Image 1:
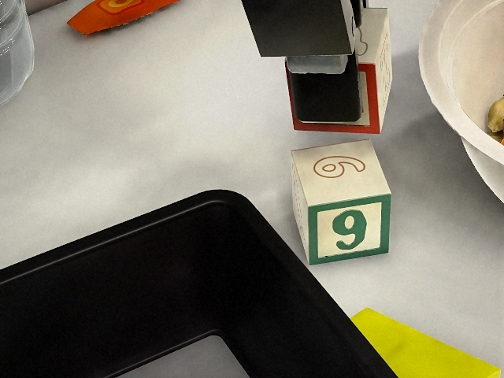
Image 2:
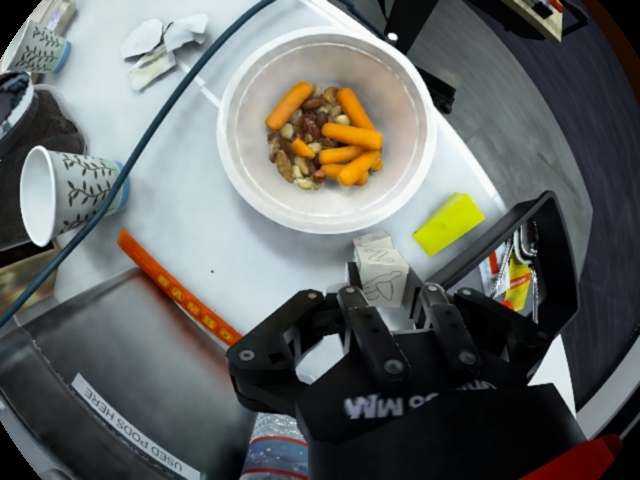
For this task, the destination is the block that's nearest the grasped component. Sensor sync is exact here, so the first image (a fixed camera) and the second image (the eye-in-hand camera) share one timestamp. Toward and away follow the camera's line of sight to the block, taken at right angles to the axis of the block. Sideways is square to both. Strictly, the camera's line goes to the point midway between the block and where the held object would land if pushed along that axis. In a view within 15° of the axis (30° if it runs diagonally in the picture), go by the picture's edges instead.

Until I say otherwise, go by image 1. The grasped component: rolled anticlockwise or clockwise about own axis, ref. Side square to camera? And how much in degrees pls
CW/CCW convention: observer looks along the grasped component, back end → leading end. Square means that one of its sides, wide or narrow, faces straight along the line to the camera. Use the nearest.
Clockwise, 13 degrees
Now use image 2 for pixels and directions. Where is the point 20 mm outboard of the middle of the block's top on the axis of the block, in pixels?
(382, 266)
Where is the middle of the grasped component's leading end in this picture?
(373, 267)
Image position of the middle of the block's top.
(377, 258)
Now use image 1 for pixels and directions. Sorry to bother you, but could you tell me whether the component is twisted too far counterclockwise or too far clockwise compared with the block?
Clockwise
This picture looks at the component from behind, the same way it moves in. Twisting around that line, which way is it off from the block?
Clockwise.
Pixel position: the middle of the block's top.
(339, 171)
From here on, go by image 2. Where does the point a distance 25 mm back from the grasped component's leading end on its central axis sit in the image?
(380, 283)
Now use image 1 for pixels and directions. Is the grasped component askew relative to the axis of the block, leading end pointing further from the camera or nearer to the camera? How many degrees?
Further, 1 degree
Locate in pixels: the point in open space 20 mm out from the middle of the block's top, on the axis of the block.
(340, 127)
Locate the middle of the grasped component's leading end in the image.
(344, 103)
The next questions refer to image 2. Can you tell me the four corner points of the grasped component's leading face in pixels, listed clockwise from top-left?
(354, 246), (397, 249), (390, 286), (350, 284)
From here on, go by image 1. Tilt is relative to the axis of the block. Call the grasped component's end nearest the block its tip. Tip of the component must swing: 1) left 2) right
1
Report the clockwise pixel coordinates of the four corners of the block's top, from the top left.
(289, 149), (370, 137), (392, 193), (307, 206)
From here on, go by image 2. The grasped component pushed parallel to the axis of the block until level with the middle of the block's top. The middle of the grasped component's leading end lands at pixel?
(368, 257)
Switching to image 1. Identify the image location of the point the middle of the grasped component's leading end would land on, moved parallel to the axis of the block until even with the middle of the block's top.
(343, 157)
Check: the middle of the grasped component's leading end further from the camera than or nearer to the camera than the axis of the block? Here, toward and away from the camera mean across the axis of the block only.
Further
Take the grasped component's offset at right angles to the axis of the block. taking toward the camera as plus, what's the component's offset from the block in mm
-7.2 mm
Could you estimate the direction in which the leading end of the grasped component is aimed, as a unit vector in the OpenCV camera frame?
[0.13, 0.72, 0.68]
